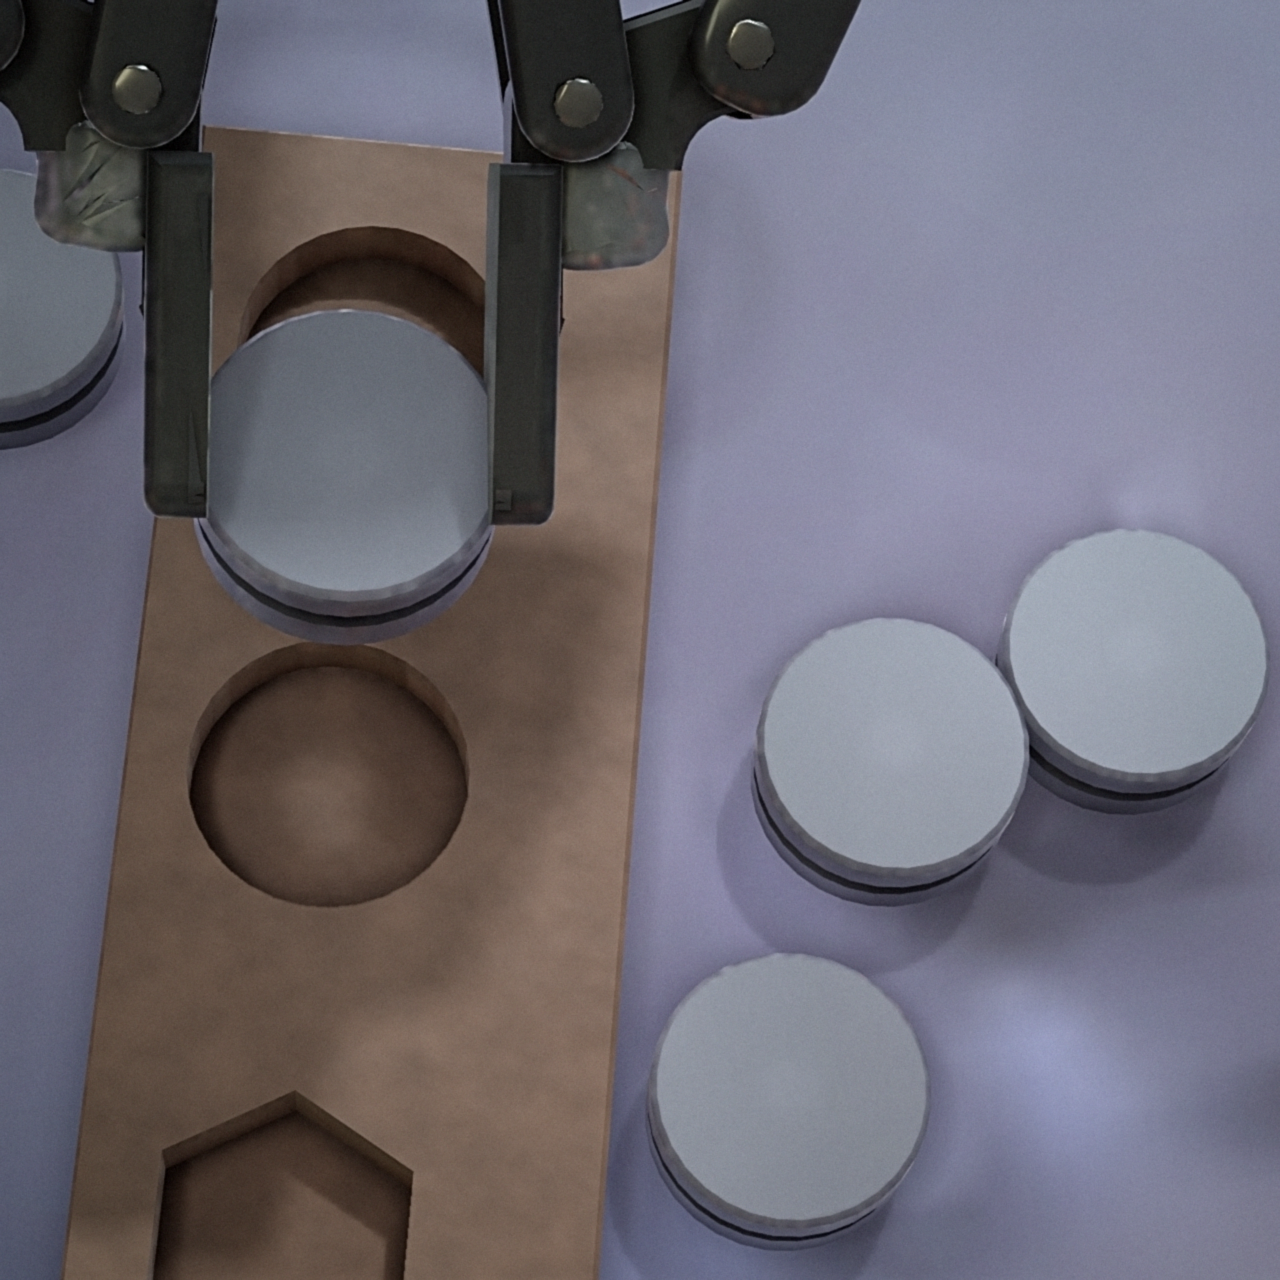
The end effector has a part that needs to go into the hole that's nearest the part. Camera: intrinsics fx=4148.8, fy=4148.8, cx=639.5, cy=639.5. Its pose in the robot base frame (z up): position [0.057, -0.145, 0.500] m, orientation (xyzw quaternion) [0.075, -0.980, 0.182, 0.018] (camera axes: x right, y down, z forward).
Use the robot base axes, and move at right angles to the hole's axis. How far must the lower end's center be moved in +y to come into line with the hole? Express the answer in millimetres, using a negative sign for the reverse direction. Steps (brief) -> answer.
Move right ≈ -2.4 mm, along [-0.98, -0.18, 0.00]
Move away from the camera ≈ -10.4 mm, along [0.18, -0.98, 0.00]
y: -2.4 × -0.18 + -10.4 × -0.98 = 10.6 mm
So: +10.6
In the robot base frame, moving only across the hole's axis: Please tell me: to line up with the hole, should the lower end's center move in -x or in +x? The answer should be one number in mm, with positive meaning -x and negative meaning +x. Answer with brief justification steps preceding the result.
Move right ≈ -2.4 mm, along [-0.98, -0.18, 0.00]
Move away from the camera ≈ -10.4 mm, along [0.18, -0.98, 0.00]
x: -2.4 × -0.98 + -10.4 × 0.18 = 0.5 mm
So: -0.5
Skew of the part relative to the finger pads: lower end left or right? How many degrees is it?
0°
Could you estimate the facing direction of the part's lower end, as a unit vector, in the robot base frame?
[0.03, 0.00, -1.00]
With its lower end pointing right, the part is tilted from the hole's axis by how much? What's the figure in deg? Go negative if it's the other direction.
-2
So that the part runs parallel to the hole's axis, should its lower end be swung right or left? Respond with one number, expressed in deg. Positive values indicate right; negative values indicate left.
+2
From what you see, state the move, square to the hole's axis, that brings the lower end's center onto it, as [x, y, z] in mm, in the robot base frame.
[0.5, 10.6, 0.0]
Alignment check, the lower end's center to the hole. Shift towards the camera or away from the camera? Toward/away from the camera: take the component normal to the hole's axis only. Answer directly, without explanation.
Towards
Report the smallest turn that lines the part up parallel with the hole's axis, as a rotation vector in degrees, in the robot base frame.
[0, 2, 0]
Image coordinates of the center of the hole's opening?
(328, 772)
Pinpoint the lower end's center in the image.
(344, 506)
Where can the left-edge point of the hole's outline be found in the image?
(186, 774)
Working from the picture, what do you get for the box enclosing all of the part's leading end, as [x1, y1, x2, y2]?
[193, 369, 495, 647]
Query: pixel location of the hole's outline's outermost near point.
(330, 907)
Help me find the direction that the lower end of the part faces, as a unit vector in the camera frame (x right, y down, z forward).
[-0.10, 0.35, 0.93]
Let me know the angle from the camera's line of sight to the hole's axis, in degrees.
19
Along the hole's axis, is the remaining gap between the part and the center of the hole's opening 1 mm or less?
No
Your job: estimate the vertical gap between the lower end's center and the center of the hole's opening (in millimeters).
60.3
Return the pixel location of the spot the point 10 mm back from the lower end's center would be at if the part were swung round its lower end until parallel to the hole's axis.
(344, 471)
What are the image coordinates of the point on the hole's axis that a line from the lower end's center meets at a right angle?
(324, 594)
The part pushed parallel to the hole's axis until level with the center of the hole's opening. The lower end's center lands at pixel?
(346, 692)
